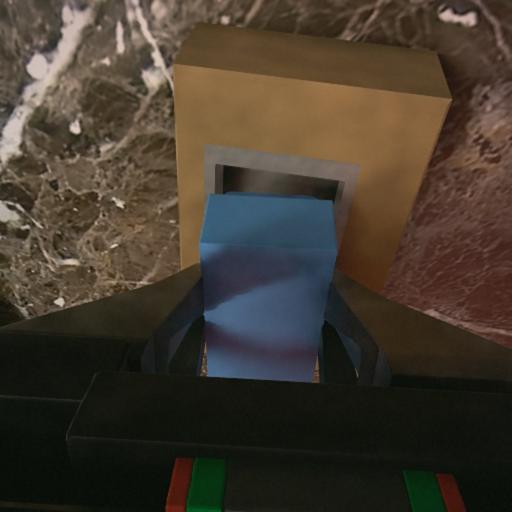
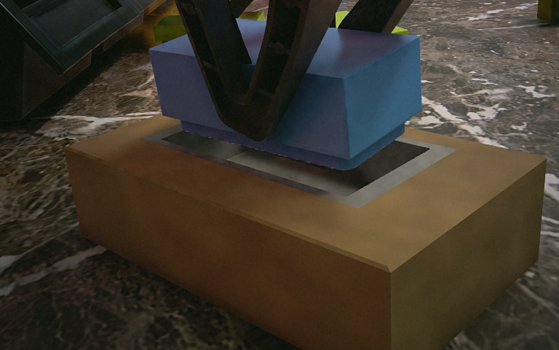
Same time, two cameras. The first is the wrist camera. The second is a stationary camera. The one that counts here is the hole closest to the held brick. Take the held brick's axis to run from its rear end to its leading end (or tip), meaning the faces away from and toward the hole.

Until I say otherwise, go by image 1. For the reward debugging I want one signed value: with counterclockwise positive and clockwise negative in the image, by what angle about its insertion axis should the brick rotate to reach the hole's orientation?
-3°

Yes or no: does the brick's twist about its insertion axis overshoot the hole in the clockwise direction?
No

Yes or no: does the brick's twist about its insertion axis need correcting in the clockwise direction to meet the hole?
Yes

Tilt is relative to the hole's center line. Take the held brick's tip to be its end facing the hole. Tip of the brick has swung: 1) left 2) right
1
